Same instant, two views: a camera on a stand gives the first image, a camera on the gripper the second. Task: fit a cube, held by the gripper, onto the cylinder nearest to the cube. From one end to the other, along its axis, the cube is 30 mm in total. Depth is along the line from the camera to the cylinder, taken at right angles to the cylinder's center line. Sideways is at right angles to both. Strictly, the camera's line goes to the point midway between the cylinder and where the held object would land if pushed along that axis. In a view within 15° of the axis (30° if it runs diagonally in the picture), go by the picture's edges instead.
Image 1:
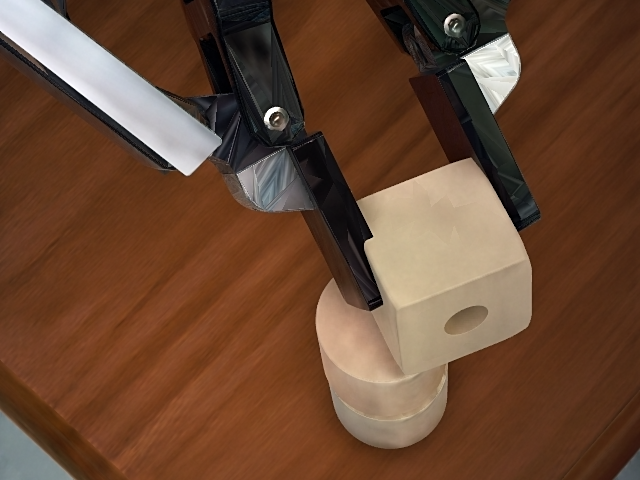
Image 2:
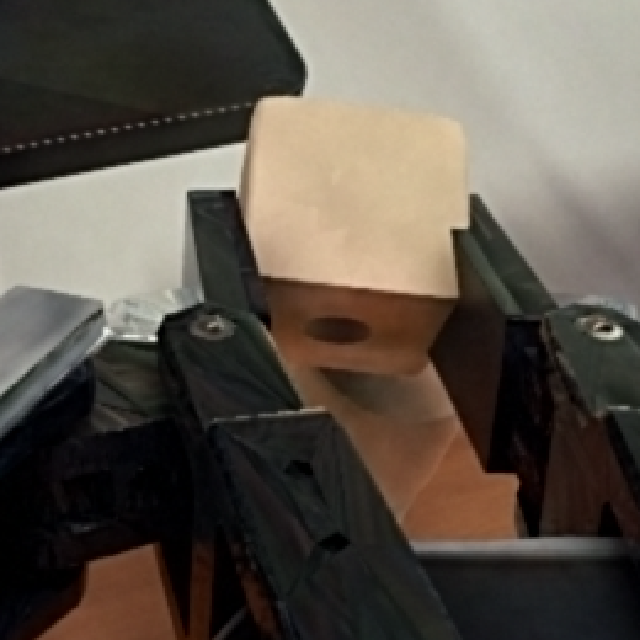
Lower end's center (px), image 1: [442, 304]
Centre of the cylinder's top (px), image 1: [381, 319]
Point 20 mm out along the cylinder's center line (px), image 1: [380, 291]
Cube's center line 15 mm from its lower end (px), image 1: [439, 268]
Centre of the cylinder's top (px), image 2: [397, 338]
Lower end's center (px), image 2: [325, 281]
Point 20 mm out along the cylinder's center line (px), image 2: [430, 260]
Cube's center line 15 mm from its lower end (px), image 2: [341, 239]
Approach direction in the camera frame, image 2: [-0.12, 0.70, 0.70]
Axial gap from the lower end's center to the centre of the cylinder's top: 6.5 mm
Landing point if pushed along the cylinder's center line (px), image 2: [317, 306]
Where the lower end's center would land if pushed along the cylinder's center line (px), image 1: [441, 313]

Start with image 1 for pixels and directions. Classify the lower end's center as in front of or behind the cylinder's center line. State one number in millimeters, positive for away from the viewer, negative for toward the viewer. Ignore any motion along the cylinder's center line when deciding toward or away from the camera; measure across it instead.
1.6

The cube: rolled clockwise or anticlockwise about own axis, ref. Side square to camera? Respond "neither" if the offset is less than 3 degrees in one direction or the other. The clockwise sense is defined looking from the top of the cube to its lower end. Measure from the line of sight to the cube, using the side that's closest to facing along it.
Anticlockwise

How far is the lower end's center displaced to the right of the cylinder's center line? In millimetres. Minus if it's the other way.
13.2

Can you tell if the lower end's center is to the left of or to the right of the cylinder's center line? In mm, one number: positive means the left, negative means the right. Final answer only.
-13.2

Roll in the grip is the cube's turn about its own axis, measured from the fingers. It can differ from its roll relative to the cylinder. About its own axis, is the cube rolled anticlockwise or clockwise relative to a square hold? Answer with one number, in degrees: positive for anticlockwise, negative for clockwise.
-8

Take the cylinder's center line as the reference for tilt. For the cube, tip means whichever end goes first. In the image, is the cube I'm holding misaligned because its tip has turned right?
Yes

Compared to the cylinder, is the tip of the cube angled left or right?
Right.

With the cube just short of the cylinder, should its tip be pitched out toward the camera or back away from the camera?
Back away from the camera

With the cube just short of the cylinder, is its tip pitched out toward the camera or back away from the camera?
Out toward the camera
